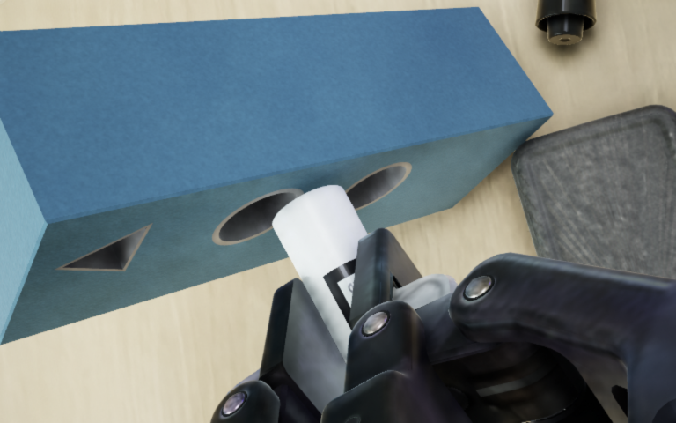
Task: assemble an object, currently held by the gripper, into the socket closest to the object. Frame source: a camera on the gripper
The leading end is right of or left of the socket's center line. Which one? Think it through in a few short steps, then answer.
Leading end at [307, 206], socket at [259, 217]
Gap along the axis ≈ 2.3 mm
Pushed straight in, it lands at [302, 198]
Its miss has a component of 47.8 px right
Scale that way ≈ 4.43 px/mm
Offset = 47.8 / 4.43 = 10.8 mm
Final answer: Right

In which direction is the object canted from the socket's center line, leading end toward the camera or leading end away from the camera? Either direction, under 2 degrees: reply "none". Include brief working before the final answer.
If it were straight, the object would be seen about 71° from end-on
It's seen about 71° from end-on
Its rear end leans 71 - 71 = 0°
Final answer: none

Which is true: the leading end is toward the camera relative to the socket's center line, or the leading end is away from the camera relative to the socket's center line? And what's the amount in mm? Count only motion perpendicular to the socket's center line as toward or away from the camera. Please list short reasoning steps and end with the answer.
Leading end at [307, 206], socket at [259, 217]
Gap along the axis ≈ 2.3 mm
Pushed straight in, it lands at [302, 198]
Its miss has a component of 3.8 px away from the camera
Scale that way ≈ 1.47 px/mm
Offset = 3.8 / 1.47 = 2.6 mm
Final answer: Away, 2.6 mm
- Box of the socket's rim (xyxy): [218, 192, 298, 241]
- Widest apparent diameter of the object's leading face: 80 px
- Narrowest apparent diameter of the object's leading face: 25 px
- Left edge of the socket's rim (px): [220, 238]
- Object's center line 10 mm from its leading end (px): [327, 243]
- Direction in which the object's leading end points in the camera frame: [-0.46, -0.84, 0.30]
